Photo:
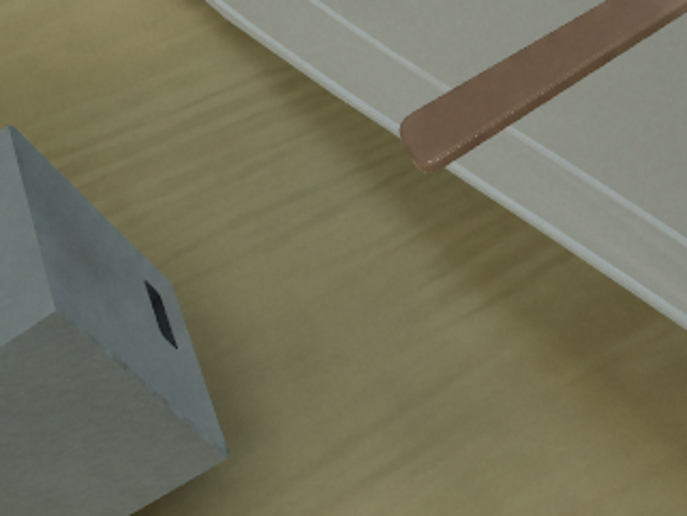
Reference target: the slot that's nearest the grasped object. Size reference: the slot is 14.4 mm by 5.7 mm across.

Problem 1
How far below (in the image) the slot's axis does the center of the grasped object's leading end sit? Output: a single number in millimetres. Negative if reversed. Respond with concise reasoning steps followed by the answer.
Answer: Leading end at [408, 151], slot at [160, 314]
Gap along the axis ≈ 49.4 mm
Pushed straight in, it lands at [156, 312]
Its miss has a component of 3.1 px toward the top of the picture
Scale that way ≈ 5.77 px/mm
Offset = 3.1 / 5.77 = 0.5 mm
=> -0.5

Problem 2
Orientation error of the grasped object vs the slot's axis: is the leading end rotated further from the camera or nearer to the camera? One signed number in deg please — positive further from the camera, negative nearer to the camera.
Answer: 0

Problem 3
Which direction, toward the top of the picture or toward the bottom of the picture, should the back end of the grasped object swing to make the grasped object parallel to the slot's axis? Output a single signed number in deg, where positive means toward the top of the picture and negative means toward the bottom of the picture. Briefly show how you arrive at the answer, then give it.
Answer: Leading end at [408, 151]
30 mm back along its center line: [584, 44]
If it were straight, that would be at [582, 40]
The difference has a component of 4.5 px toward the bottom of the picture
At about 6.6 px/mm, that's 4.5 / 6.6 = 0.7 mm
Its back end leans asin(0.7 / 30) = 1° that way, so its leading end points toward the top of the picture
=> 1

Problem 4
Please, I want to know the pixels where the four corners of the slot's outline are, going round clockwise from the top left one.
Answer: [142, 277], [159, 293], [178, 351], [161, 335]

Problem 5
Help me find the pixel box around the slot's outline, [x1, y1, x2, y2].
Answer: [142, 277, 178, 351]

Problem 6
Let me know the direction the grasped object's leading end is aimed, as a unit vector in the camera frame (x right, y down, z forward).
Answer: [-0.83, 0.46, 0.33]

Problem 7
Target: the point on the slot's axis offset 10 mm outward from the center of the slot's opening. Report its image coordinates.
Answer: [208, 283]

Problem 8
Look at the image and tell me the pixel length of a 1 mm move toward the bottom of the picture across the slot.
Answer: 5.7
